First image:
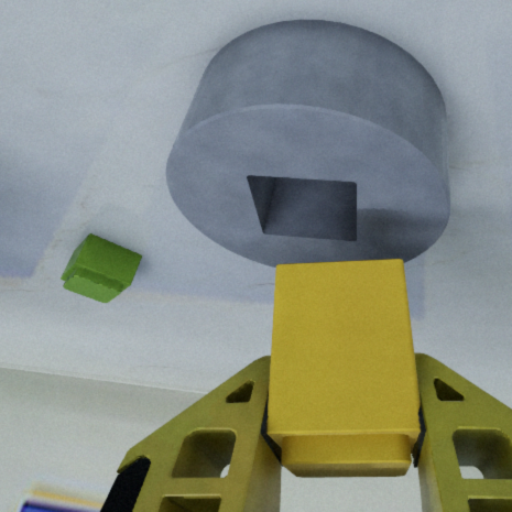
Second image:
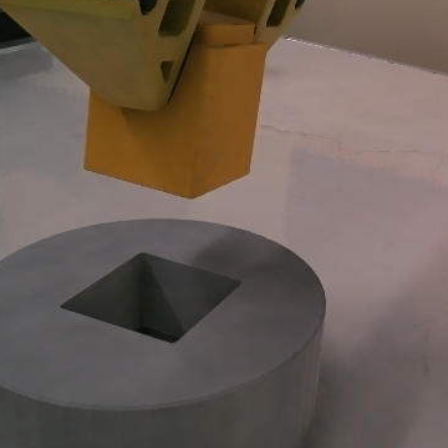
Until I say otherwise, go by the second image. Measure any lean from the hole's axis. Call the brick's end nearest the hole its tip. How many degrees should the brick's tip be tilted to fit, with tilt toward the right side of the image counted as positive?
5°
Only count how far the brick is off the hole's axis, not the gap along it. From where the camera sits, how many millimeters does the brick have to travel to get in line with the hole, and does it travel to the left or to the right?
3 mm, to the left
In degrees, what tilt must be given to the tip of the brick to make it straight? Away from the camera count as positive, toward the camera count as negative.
+6°
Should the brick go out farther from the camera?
No
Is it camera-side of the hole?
No.
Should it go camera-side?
Yes.
